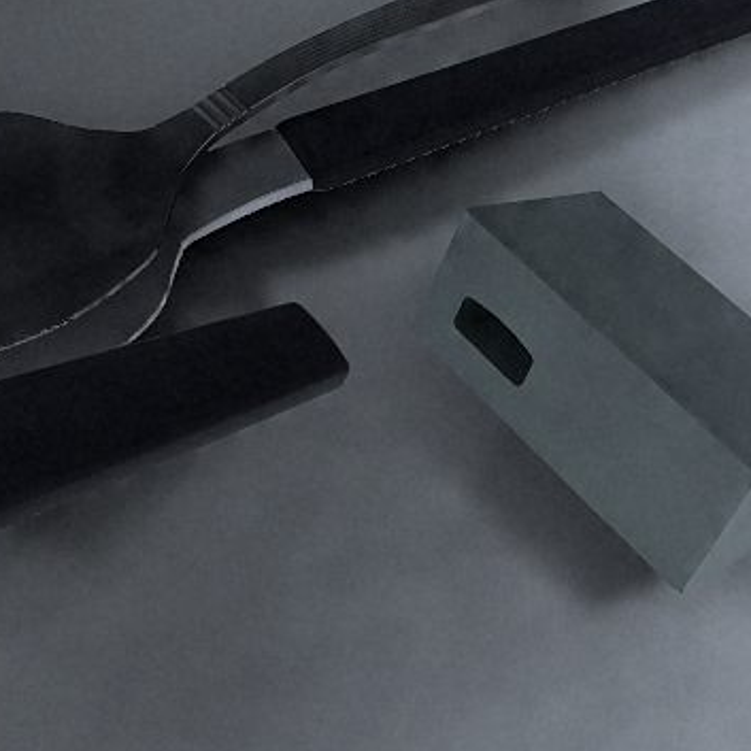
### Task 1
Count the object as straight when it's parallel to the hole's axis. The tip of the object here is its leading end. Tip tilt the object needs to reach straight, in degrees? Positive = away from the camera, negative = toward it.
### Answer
+8°

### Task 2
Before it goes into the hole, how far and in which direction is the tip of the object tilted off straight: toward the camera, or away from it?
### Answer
8° toward the camera

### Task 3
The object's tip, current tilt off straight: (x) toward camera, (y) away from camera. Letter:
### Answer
x

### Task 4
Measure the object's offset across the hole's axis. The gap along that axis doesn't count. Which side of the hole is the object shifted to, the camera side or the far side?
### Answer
The camera side, 2 mm.

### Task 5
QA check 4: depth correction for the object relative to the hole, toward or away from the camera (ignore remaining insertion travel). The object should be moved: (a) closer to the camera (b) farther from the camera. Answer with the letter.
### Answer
b

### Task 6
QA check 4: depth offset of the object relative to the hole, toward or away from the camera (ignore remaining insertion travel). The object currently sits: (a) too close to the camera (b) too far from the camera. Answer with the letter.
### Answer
a

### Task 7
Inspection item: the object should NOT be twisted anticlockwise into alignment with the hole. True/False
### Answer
False

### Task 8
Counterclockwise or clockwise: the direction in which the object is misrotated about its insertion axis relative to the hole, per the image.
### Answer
clockwise

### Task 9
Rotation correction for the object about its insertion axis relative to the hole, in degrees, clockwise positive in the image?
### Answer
-5

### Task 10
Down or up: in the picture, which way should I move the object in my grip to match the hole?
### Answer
down

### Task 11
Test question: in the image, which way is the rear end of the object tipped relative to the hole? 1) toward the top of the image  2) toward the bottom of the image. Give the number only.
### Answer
2

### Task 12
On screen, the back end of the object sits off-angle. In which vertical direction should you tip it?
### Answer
Up

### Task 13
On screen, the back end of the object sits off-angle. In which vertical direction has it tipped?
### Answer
Down
